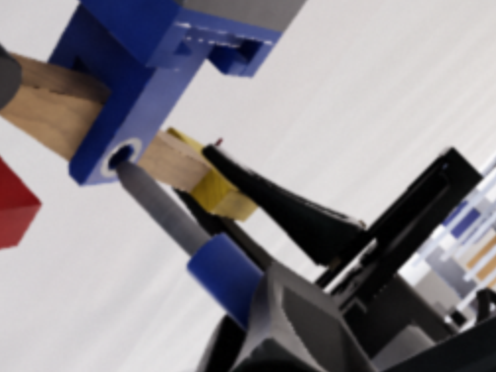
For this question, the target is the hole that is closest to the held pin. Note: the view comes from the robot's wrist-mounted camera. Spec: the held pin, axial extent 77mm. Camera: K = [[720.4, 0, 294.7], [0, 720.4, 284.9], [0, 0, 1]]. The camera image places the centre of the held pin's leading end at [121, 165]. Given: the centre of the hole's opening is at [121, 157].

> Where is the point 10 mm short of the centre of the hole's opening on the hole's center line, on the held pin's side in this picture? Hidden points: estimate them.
[143, 180]
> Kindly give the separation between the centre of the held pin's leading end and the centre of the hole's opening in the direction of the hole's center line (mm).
5 mm
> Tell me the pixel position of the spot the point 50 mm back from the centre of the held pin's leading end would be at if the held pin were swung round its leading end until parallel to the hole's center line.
[242, 289]
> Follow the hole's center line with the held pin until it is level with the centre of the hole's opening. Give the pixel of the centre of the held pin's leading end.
[108, 153]
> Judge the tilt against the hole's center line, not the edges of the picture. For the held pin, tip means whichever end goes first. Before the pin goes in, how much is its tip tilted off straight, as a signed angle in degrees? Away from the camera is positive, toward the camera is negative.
-4°
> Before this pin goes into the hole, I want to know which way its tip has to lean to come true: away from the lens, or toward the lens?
Away from the lens
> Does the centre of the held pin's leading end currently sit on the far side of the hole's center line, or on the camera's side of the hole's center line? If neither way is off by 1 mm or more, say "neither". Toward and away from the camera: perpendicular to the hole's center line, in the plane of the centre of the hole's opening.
Camera's side
